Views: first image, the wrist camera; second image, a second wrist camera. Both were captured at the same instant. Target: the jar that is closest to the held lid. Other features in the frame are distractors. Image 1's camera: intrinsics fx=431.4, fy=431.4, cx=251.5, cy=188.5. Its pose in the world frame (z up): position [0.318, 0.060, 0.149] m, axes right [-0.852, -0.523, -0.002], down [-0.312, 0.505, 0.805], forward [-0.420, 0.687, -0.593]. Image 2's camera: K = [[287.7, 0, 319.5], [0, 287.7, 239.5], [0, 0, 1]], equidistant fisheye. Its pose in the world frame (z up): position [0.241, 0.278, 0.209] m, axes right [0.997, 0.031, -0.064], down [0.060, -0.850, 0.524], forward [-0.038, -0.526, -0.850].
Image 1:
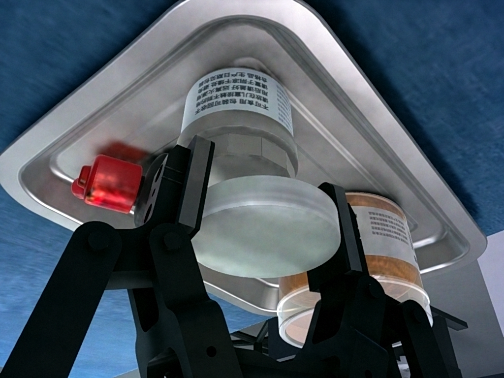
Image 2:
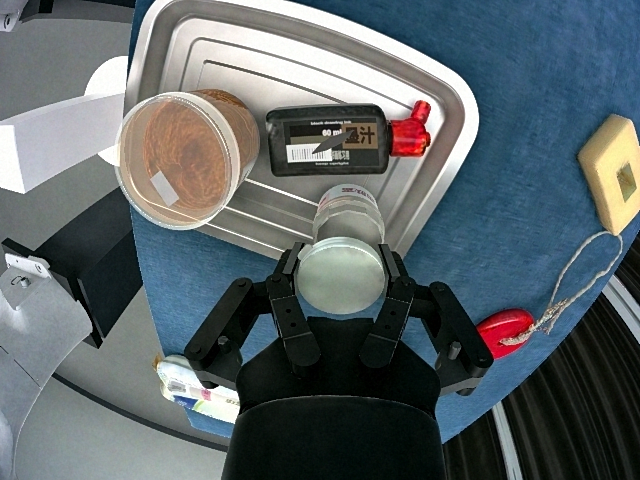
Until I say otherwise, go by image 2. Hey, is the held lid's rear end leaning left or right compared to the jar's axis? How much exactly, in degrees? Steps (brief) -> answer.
Leading end at [341, 272]
10 mm back along its center line: [340, 283]
If it were straight, that would be at [340, 283]
The difference has a component of 0.1 px left
At about 1.68 px/mm, that's 0.1 / 1.68 = 0.1 mm
Its rear end leans asin(0.1 / 10) = 1° that way, so its leading end points right
So: 1° left
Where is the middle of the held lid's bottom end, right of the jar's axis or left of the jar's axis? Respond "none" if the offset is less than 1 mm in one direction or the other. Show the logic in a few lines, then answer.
Leading end at [341, 272], jar at [348, 242]
Gap along the axis ≈ 17.9 mm
Pushed straight on, it lands at [341, 256]
Its miss has a component of 8.0 px left
Scale that way ≈ 1.51 px/mm
Offset = 8.0 / 1.51 = 5.3 mm
So: Left
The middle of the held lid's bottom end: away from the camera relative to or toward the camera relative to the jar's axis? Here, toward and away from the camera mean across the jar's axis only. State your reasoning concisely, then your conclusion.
Image 2: leading end at [341, 272], jar at [348, 242]
Image 1: leading end at [261, 219], jar at [235, 191]
Let g be the gap along the axis, d the offset away from image 2's camera, and s the offset to the right in image 2
s ≈ -5.3 mm
In image 2 it looks 19.0 mm out along the axis: 0.53 g + 0.85 d + 0.02 s = 19.0
In image 1 it looks 9.6 mm out along the axis: 0.81 g - 0.54 d - 0.24 s = 9.6
Solving: g = 17.8 mm, d = 11.3 mm
So: Away
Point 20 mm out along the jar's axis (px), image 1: [234, 236]
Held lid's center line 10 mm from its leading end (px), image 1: [261, 245]
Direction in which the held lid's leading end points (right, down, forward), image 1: [0.01, -0.82, 0.58]
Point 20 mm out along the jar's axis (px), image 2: [349, 259]
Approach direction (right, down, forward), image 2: [0.06, -0.52, 0.85]
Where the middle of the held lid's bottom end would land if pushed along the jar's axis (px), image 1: [261, 179]
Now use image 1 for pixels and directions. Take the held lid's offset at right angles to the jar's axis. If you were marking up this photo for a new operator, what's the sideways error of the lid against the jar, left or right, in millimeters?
Right, 9.7 mm
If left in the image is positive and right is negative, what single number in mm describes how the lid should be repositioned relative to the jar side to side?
+9.7 mm
